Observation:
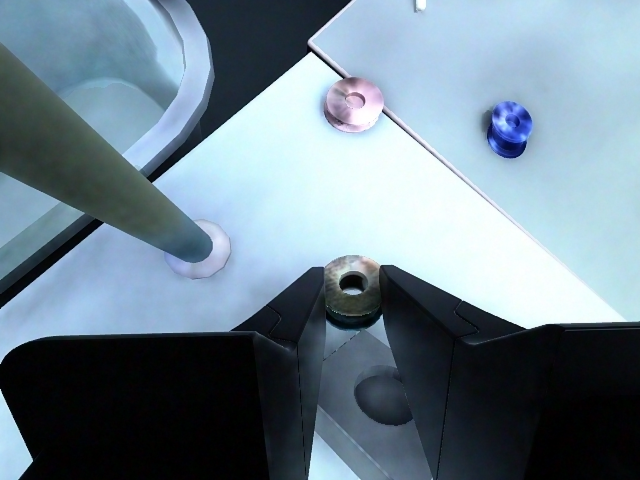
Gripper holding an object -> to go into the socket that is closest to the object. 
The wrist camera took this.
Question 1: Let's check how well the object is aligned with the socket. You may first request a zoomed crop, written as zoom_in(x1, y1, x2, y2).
zoom_in(190, 210, 450, 470)
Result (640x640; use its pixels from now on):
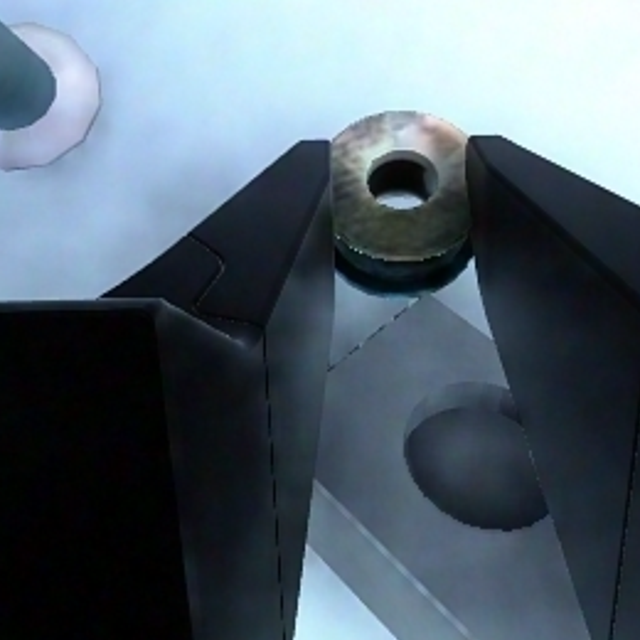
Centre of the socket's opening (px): (485, 450)
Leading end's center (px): (397, 225)
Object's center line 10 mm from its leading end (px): (396, 186)
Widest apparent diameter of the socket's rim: 173 px
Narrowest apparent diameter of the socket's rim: 141 px
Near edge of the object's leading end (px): (381, 300)
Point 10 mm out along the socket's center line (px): (495, 408)
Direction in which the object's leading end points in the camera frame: [0.09, 0.64, 0.77]
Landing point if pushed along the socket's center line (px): (379, 378)
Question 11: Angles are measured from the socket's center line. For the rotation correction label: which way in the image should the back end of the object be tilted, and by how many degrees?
Right, 3°
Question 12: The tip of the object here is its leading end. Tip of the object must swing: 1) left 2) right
1
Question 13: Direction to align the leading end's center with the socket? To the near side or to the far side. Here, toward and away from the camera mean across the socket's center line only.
Near side
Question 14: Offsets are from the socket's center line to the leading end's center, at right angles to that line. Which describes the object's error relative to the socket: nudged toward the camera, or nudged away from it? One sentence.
It's nudged away from the camera.
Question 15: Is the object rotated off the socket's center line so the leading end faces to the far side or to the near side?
Far side
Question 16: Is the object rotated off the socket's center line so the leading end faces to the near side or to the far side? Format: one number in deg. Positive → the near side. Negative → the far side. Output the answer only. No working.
-18
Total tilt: 18°
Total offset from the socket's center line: 19.4 mm
